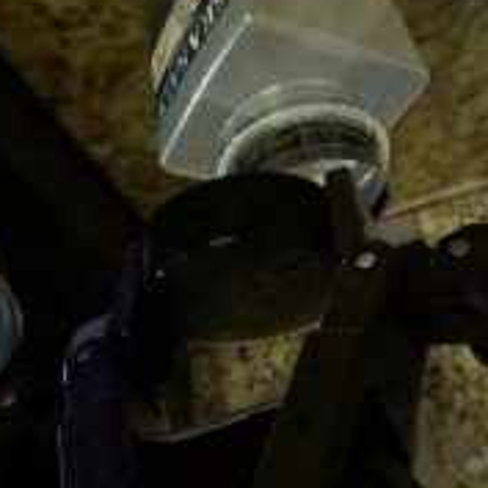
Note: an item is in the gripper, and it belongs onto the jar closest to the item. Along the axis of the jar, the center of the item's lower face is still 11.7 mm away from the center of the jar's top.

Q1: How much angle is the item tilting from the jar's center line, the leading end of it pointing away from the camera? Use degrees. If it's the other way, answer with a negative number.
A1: 0
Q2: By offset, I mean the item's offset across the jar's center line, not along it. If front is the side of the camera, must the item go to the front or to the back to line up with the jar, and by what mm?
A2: To the back, 14 mm.
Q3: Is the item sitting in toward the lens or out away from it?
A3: in
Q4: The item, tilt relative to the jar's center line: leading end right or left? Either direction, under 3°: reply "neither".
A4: neither
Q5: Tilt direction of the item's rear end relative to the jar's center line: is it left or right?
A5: left
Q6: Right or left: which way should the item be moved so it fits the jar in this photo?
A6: right
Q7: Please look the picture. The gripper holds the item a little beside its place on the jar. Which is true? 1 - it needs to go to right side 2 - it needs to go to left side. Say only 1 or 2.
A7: 1
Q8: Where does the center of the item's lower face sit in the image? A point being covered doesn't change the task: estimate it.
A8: (245, 233)
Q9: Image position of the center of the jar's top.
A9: (316, 208)
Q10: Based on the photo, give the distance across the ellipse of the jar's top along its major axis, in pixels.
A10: 162 px
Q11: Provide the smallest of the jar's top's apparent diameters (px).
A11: 90 px
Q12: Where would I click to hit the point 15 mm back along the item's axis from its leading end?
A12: (252, 281)
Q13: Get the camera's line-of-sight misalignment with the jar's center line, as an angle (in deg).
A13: 56°
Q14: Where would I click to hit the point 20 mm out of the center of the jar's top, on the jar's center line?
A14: (331, 266)
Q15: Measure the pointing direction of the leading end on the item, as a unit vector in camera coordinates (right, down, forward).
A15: [-0.15, -0.75, 0.64]
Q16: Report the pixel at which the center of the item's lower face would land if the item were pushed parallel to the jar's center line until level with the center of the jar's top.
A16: (239, 199)
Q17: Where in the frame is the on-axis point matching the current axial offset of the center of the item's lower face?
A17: (325, 241)
